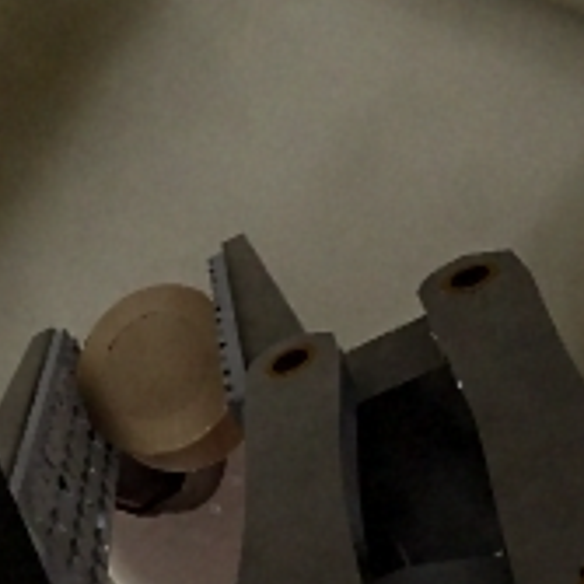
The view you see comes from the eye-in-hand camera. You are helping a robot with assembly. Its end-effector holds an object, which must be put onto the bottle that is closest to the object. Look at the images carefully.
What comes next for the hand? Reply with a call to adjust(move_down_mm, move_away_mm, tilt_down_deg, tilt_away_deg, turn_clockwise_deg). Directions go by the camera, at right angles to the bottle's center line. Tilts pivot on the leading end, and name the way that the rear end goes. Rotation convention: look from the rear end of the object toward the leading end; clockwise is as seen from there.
adjust(13.2, 8.5, 7, -5, 0)
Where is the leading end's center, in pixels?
[185, 389]
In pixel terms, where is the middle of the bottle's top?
[132, 449]
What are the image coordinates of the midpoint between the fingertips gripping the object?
[165, 345]
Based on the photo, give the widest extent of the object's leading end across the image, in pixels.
166
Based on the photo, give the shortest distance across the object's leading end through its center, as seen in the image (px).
149
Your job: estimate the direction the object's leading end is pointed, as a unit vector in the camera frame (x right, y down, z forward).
[0.33, 0.41, 0.85]
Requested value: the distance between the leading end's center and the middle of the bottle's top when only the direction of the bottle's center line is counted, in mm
7.7
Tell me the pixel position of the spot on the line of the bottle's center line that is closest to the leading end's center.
[117, 445]
